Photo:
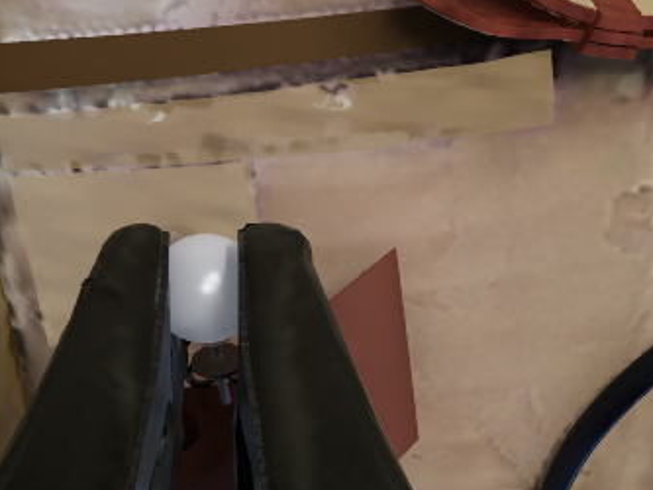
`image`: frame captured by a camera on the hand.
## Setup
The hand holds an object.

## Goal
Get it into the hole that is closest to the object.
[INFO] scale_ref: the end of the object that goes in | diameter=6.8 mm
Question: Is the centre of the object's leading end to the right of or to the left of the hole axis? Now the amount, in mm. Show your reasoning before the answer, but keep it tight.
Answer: Leading end at (226, 403), hole at (157, 433)
Gap along the axis ≈ 3.5 mm
Pushed straight in, it lands at (232, 432)
Its miss has a component of 72.8 px to the right
Scale that way ≈ 10.96 px/mm
Offset = 72.8 / 10.96 = 6.6 mm
=> right, 6.6 mm
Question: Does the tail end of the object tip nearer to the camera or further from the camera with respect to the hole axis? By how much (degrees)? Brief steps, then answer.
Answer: If it were straight, the object would be seen about 54° from end-on
It's seen about 48° from end-on
Its tail end leans 54 - 48 = 6° nearer to the camera, so its leading end points further from the camera
=> nearer, 6°
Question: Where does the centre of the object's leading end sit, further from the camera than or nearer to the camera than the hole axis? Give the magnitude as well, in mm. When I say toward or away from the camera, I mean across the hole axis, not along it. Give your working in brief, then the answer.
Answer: Leading end at (226, 403), hole at (157, 433)
Gap along the axis ≈ 3.5 mm
Pushed straight in, it lands at (232, 432)
Its miss has a component of 14.5 px nearer to the camera
Scale that way ≈ 6.29 px/mm
Offset = 14.5 / 6.29 = 2.3 mm
=> nearer, 2.3 mm
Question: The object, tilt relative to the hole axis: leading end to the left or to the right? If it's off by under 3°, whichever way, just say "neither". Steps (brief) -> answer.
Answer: Leading end at (226, 403)
10 mm back along its center line: (211, 320)
If it were straight, that would be at (208, 314)
The difference has a component of 1.3 px to the right
At about 11.69 px/mm, that's 1.3 / 11.69 = 0.1 mm
Its tail end leans asin(0.1 / 10) = 1° that way, so its leading end points to the left
=> neither
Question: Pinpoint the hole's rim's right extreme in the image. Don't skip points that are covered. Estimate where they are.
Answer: (201, 424)
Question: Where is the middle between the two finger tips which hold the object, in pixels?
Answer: (205, 270)
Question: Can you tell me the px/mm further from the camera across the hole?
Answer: 6.2
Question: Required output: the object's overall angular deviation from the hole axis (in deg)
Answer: 6°
